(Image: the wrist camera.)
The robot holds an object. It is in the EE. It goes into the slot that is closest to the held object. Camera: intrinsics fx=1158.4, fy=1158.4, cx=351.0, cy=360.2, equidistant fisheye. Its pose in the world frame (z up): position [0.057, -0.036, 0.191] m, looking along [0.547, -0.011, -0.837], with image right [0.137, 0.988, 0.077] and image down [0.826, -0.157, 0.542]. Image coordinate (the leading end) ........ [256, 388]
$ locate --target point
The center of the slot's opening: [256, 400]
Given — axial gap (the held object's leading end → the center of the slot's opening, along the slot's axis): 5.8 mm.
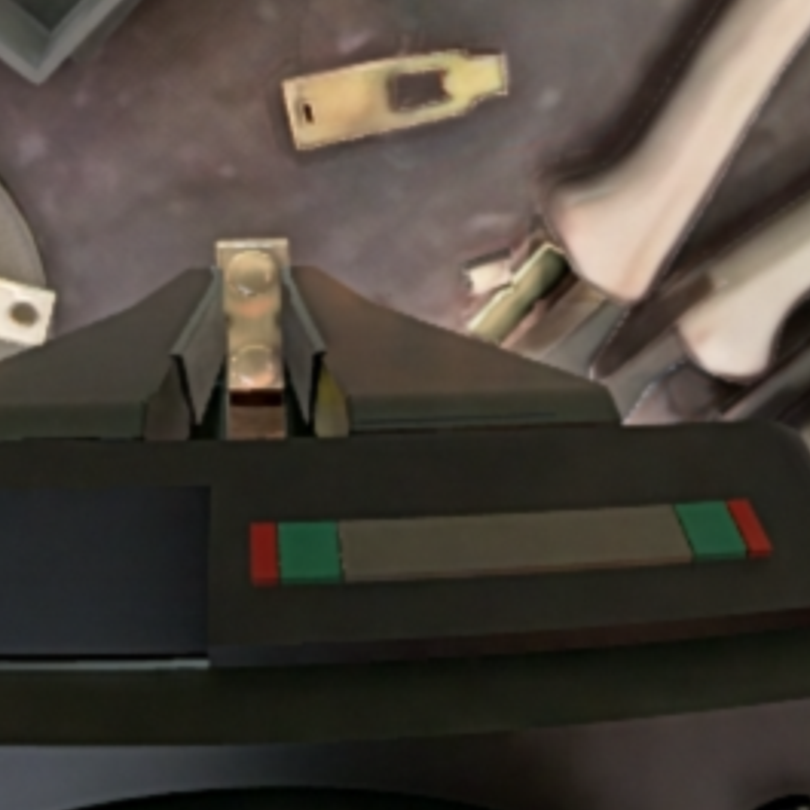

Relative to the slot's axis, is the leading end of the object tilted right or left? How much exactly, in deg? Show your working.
Leading end at [256, 388]
20 mm back along its center line: [252, 266]
If it were straight, that would be at [257, 265]
The difference has a component of 4.2 px left
At about 7.38 px/mm, that's 4.2 / 7.38 = 0.6 mm
Its rear end leans asin(0.6 / 20) = 2° that way, so its leading end points right
So: right, 2 degrees
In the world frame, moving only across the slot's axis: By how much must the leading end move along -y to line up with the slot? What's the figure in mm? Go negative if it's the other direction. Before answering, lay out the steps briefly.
Move right ≈ 0.1 mm, along [0.19, 0.98, 0.01]
Move farther from the camera ≈ 5.3 mm, along [0.00, 0.01, -1.00]
y: 0.1 × 0.98 + 5.3 × 0.01 = 0.2 mm
So: -0.2
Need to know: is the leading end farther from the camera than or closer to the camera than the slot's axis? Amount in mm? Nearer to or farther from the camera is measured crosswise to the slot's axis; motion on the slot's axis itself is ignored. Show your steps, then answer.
Leading end at [256, 388], slot at [256, 400]
Gap along the axis ≈ 5.8 mm
Pushed straight in, it lands at [256, 420]
Its miss has a component of 20.6 px closer to the camera
Scale that way ≈ 3.87 px/mm
Offset = 20.6 / 3.87 = 5.3 mm
So: closer, 5.3 mm
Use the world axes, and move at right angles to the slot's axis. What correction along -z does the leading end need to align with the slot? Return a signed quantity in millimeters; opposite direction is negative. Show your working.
Move right ≈ 0.1 mm, along [0.19, 0.98, 0.01]
Move farther from the camera ≈ 5.3 mm, along [0.00, 0.01, -1.00]
z: 0.1 × 0.01 + 5.3 × -1.0 = -5.3 mm
So: 5.3
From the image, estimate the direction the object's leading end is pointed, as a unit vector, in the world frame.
[0.99, -0.16, -0.01]
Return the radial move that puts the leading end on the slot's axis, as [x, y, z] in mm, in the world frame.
[0.0, 0.1, -5.3]
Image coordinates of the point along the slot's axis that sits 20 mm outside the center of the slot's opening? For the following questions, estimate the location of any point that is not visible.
[257, 284]
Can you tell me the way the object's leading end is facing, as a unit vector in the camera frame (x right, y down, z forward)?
[-0.02, 0.84, 0.55]
